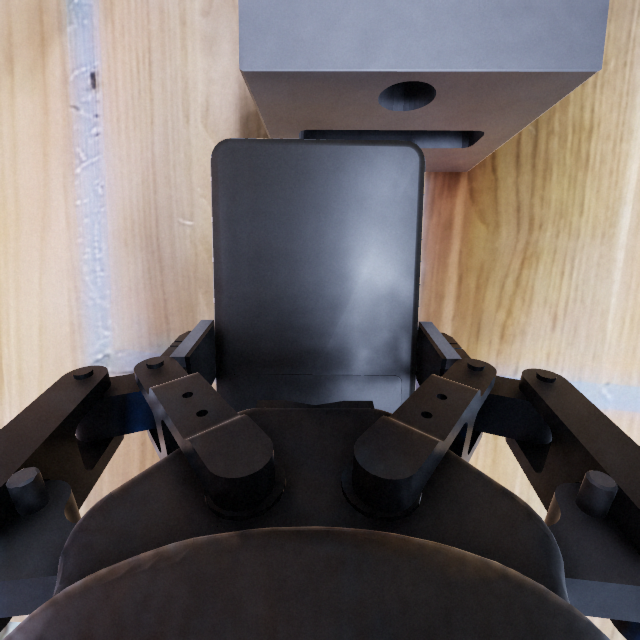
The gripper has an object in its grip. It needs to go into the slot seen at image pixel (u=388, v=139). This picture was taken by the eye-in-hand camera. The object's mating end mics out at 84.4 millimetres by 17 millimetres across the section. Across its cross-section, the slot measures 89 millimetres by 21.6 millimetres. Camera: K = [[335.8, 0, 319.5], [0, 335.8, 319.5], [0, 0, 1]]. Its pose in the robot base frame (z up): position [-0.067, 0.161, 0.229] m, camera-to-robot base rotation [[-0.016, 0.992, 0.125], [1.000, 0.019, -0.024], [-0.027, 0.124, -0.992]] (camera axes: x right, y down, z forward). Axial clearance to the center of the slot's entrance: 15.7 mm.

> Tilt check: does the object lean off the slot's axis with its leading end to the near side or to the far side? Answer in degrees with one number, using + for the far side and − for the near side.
0.6

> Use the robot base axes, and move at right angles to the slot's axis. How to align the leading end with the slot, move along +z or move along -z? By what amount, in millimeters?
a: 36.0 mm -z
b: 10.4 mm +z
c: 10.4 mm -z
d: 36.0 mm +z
a

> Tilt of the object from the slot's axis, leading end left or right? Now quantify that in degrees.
0.3° left

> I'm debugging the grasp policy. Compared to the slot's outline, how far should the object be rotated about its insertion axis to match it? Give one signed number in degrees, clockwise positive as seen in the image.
-1.9°

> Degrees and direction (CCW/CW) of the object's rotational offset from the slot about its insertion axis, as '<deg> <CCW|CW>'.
1.9 CW

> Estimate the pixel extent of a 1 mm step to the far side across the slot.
0.8

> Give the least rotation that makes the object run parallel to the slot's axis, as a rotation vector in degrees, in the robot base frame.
[0, 1, 0]

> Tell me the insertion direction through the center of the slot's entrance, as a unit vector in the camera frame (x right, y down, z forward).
[0.02, -0.99, -0.12]

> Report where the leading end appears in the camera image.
(318, 143)

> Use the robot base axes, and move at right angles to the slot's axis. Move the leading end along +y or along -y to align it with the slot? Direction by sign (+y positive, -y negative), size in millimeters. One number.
33.6

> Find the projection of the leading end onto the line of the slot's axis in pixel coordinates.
(387, 172)

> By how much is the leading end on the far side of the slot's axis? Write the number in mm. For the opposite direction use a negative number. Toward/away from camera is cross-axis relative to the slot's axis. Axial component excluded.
-38.3

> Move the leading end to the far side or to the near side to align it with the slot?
Far side

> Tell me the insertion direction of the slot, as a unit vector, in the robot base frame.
[-1.00, 0.00, 0.00]

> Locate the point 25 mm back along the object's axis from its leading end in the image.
(317, 208)

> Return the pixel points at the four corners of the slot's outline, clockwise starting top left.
(297, 129), (488, 130), (469, 148), (301, 147)

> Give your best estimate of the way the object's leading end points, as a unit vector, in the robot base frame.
[-1.00, 0.00, -0.01]
